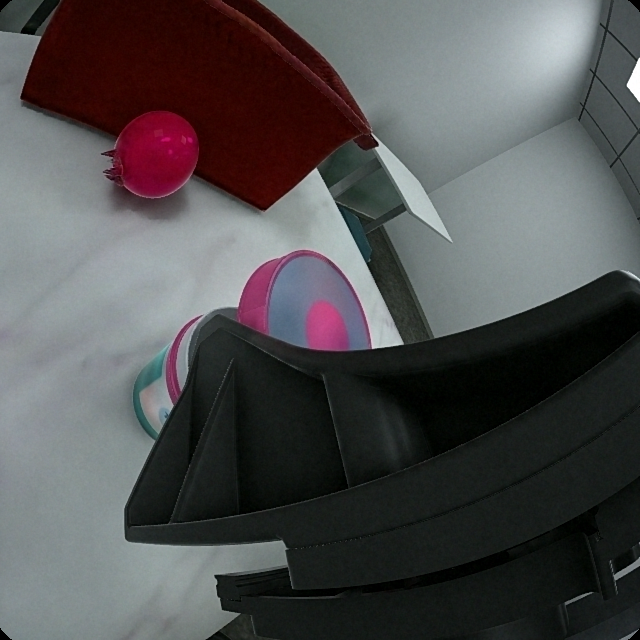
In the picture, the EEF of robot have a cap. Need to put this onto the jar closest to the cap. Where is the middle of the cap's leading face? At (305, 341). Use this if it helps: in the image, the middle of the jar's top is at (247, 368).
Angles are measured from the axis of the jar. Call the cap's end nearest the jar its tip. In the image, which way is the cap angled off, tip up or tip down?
Tip up

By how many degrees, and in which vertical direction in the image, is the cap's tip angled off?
10° up

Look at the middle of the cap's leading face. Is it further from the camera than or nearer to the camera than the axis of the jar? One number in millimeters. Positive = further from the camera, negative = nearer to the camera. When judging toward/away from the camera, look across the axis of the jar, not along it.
1

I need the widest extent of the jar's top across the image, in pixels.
137

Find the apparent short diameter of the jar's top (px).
103

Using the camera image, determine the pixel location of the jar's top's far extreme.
(288, 349)

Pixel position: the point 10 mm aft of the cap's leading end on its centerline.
(324, 337)

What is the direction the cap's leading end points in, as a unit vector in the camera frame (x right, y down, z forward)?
[-0.80, 0.22, 0.56]

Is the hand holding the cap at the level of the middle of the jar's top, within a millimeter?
no

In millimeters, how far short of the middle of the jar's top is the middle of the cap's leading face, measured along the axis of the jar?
39 mm

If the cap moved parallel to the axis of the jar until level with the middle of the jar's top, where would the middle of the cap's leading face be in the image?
(248, 368)

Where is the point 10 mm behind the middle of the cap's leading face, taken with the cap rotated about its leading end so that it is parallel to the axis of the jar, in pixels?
(323, 333)
